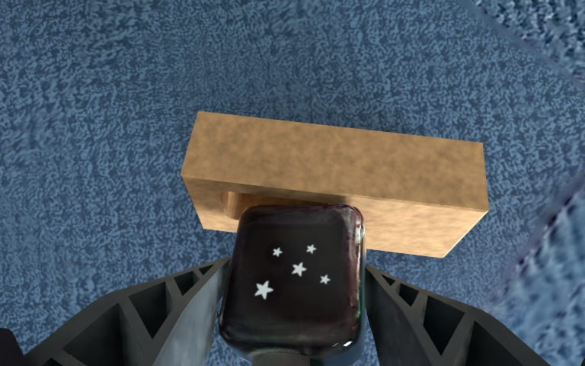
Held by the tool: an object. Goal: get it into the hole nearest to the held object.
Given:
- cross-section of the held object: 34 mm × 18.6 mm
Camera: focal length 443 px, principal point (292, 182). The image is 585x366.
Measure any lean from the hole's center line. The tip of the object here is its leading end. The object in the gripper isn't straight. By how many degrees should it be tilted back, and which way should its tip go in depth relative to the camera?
7°, tip toward the camera

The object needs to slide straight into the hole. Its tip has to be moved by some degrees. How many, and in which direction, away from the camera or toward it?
7 degrees, toward the camera.

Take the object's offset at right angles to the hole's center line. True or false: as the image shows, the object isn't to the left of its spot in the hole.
True

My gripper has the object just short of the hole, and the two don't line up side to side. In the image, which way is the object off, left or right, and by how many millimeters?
Right, 8 mm

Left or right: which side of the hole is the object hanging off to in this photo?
right

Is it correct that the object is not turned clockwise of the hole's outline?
Yes

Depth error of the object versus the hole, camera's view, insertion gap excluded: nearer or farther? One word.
nearer

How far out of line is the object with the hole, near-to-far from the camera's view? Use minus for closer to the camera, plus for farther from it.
-5 mm

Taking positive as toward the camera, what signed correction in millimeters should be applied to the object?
-5 mm

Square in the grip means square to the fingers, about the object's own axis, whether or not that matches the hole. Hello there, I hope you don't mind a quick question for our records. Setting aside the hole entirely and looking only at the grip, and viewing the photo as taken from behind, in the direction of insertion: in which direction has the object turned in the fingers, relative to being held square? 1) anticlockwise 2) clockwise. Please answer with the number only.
1

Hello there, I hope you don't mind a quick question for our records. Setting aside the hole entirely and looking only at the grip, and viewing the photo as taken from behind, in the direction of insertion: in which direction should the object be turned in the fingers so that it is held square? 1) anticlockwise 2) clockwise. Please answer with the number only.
2

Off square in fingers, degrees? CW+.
-12°
